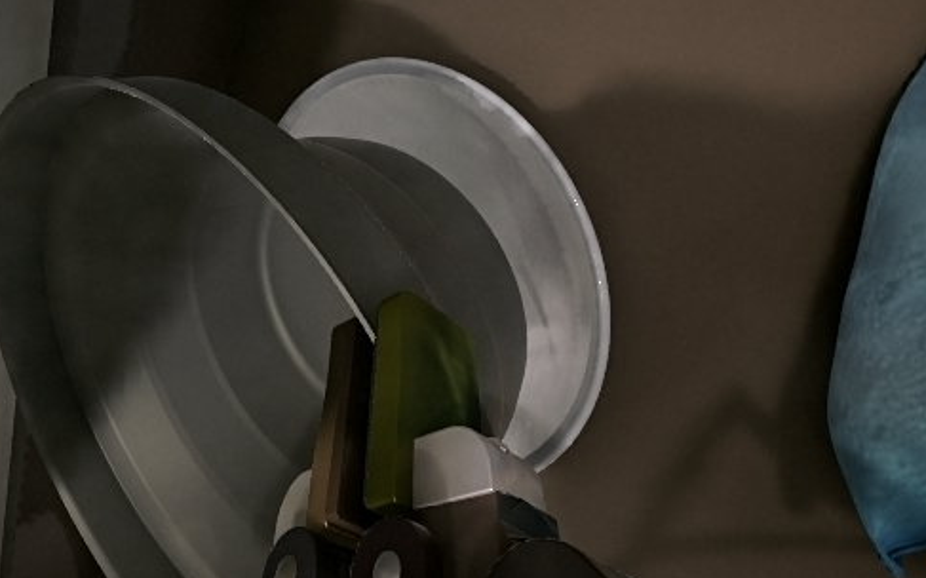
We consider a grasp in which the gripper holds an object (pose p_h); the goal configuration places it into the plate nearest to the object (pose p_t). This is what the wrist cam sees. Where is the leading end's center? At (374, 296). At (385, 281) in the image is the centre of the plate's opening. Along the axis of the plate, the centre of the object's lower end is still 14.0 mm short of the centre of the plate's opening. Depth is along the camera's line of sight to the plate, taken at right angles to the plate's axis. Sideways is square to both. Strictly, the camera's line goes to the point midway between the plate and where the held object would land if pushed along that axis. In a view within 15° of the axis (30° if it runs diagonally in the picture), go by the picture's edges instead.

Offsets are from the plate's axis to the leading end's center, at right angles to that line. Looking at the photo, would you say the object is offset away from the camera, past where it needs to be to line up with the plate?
No
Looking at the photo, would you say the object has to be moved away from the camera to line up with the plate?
Yes
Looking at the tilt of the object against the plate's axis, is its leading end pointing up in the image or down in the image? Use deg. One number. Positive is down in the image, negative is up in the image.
-8
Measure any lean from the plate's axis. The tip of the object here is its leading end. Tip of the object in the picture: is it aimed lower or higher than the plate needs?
higher
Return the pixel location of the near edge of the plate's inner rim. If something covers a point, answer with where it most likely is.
(571, 205)
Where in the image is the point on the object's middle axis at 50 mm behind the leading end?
(298, 348)
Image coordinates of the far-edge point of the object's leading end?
(286, 331)
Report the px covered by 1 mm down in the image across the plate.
2.1
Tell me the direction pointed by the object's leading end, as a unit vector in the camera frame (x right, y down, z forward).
[0.61, -0.27, 0.74]
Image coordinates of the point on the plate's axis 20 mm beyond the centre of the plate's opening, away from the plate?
(356, 292)
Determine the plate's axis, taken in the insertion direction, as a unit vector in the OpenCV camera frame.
[0.68, -0.15, 0.72]
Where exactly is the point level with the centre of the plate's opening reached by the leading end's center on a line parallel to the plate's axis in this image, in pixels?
(393, 288)
